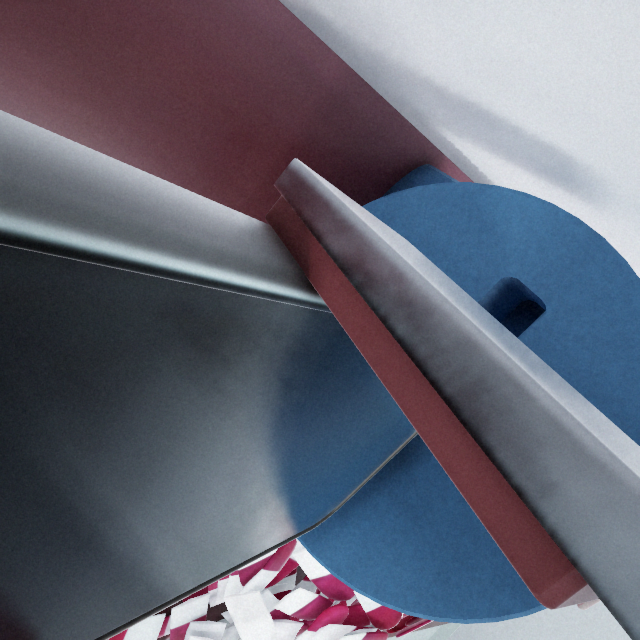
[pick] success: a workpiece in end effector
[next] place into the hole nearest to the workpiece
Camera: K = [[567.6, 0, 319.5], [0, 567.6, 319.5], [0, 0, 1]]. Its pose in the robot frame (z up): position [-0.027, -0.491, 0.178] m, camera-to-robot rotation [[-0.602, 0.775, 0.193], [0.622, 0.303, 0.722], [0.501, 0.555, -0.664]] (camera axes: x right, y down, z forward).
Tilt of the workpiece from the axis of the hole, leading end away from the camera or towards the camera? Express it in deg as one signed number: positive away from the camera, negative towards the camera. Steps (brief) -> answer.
If it were straight, the workpiece would be seen about 20° from end-on
It's seen about 20° from end-on
Its back end leans 20 - 20 = 0°
So: 0

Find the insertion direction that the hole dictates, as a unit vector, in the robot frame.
[0.00, 0.96, -0.27]

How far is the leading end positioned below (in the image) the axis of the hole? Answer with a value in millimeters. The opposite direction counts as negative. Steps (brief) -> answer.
Leading end at [397, 424], hole at [425, 389]
Gap along the axis ≈ 3.0 mm
Pushed straight in, it lands at [401, 424]
Its miss has a component of 35.1 px down in the image
Scale that way ≈ 3.42 px/mm
Offset = 35.1 / 3.42 = 10.3 mm
So: 10.3

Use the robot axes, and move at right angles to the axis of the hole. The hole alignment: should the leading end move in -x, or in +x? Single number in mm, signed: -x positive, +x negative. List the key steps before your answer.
Move down in the image ≈ -10.3 mm, along [0.76, 0.17, 0.63]
Move away from the camera ≈ -7.4 mm, along [0.65, -0.20, -0.73]
x: -10.3 × 0.76 + -7.4 × 0.65 = -12.6 mm
So: 12.6

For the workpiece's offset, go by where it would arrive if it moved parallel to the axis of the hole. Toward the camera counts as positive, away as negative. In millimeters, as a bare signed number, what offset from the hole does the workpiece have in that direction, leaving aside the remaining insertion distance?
-7.4

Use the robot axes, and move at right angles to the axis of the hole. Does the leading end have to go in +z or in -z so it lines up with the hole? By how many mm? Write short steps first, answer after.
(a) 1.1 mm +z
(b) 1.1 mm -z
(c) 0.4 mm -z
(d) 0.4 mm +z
Move down in the image ≈ -10.3 mm, along [0.76, 0.17, 0.63]
Move away from the camera ≈ -7.4 mm, along [0.65, -0.20, -0.73]
z: -10.3 × 0.63 + -7.4 × -0.73 = -1.1 mm
So: b

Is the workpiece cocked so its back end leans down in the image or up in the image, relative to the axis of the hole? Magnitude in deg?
4° down

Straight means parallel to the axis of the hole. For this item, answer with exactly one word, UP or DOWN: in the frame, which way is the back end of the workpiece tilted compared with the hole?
DOWN

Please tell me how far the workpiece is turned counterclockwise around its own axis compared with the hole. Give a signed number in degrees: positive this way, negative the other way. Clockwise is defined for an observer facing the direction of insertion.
0
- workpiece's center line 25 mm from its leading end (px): [365, 432]
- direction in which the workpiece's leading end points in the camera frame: [0.45, 0.08, 0.89]
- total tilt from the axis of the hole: 4°
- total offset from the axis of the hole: 12.7 mm
